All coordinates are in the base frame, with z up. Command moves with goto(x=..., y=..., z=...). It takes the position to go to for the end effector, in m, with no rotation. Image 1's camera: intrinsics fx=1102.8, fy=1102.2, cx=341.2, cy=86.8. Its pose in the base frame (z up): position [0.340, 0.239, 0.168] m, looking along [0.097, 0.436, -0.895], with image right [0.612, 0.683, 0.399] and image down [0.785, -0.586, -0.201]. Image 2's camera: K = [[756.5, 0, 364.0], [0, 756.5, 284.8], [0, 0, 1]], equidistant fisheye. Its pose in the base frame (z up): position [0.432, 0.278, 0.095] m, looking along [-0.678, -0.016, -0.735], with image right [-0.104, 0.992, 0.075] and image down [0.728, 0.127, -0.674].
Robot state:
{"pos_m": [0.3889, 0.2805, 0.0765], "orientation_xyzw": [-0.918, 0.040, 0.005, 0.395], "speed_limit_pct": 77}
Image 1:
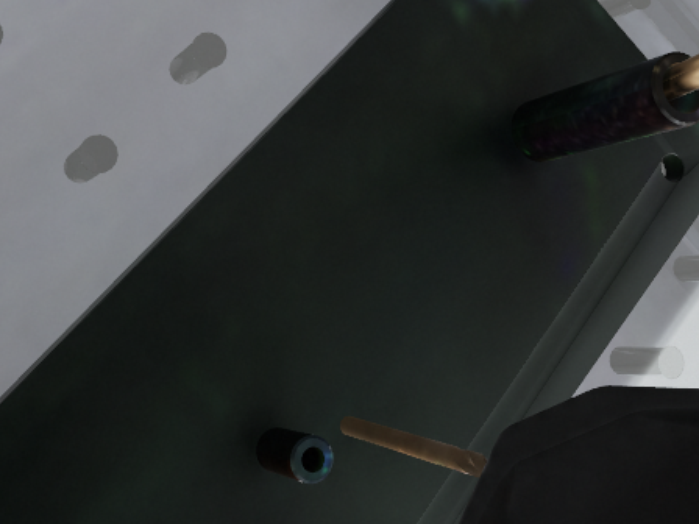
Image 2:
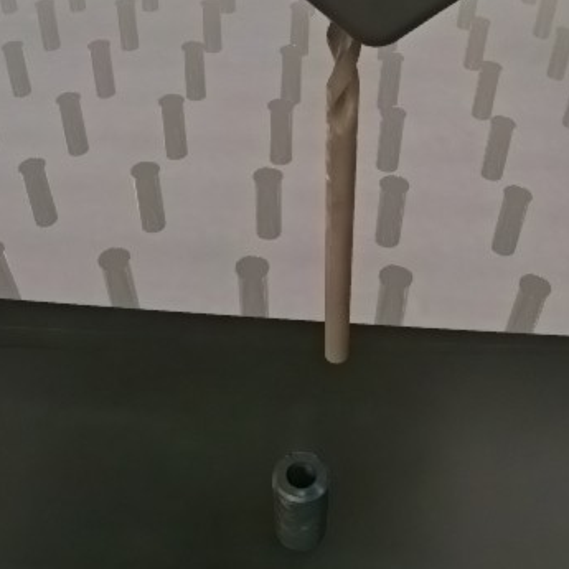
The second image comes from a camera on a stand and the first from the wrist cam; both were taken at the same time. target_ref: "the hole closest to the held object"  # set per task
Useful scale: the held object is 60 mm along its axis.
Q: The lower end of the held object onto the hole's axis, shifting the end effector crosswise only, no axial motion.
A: goto(x=0.3943, y=0.2779, z=0.0765)
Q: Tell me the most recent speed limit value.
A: 77%
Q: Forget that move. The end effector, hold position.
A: goto(x=0.3889, y=0.2805, z=0.0765)
